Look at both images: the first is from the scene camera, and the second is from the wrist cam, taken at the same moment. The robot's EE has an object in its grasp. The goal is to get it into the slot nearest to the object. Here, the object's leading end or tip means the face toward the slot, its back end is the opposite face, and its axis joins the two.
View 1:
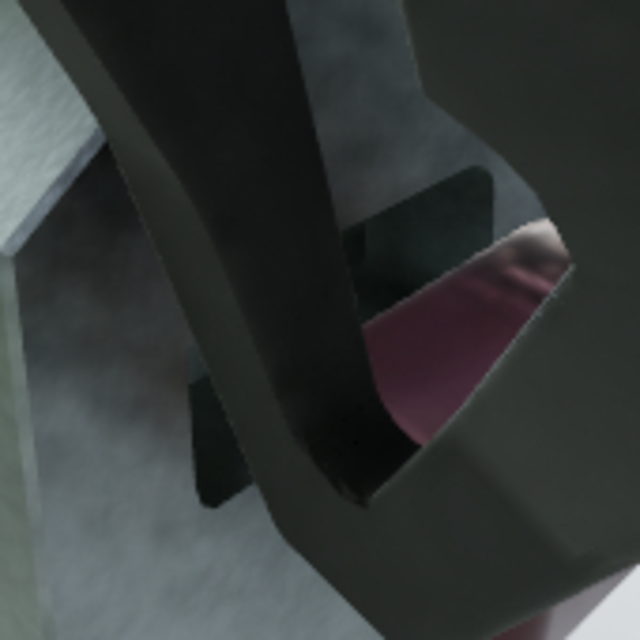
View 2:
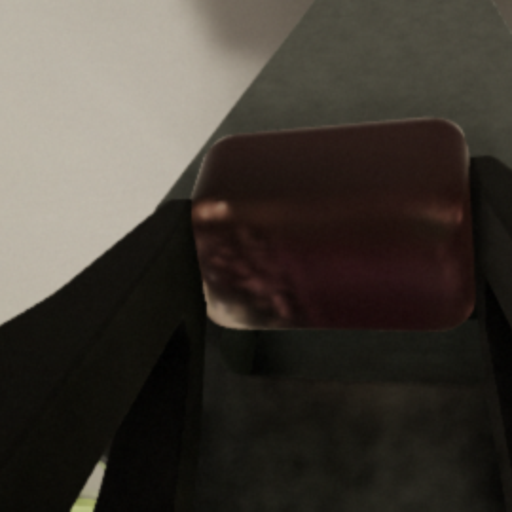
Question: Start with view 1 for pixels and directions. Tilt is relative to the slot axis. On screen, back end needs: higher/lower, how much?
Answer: Higher, 6.8°
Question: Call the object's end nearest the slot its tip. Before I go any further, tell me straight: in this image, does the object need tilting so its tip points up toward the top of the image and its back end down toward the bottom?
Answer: No
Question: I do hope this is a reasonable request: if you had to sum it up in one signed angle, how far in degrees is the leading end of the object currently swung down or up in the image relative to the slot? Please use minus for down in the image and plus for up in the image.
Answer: +6.8°
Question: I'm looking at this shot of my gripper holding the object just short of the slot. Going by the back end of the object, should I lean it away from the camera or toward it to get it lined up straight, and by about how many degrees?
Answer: Toward the camera, 6.6°
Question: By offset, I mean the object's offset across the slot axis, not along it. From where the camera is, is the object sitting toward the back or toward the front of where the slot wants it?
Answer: back
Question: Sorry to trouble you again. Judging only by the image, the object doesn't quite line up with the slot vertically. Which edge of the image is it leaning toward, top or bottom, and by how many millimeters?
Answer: Bottom, 0.7 mm
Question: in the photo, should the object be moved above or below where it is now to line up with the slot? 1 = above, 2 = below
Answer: 1
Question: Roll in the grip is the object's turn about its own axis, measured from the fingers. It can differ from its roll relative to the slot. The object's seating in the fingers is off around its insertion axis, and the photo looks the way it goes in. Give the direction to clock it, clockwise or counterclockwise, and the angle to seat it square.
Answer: counterclockwise, 9.4°
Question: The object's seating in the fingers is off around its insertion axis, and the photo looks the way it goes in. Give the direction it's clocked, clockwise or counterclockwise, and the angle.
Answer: clockwise, 9.4°
